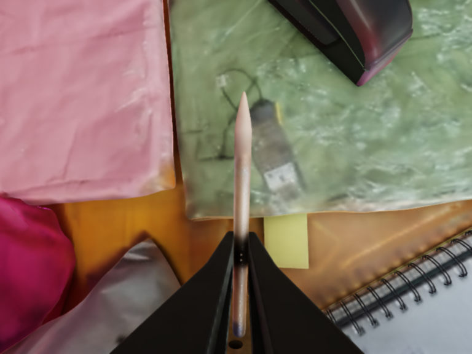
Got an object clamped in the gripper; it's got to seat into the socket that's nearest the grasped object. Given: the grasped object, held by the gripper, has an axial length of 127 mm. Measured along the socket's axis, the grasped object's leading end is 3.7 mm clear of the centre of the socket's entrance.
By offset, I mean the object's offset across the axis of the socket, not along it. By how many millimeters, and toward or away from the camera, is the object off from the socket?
4 mm away from the camera.
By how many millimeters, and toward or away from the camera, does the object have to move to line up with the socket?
4 mm toward the camera.
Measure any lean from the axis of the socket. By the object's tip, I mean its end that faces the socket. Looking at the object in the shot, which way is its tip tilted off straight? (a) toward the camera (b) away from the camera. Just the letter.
b
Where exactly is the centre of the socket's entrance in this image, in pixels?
(235, 344)
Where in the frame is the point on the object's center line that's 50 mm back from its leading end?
(240, 257)
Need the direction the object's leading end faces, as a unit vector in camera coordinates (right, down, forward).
[-0.01, 0.96, 0.29]
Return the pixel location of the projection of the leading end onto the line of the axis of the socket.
(235, 337)
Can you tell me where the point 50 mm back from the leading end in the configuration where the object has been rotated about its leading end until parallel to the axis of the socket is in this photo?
(240, 241)
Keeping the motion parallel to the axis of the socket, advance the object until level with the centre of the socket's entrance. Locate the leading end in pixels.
(238, 340)
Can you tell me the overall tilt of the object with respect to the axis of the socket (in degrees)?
23°
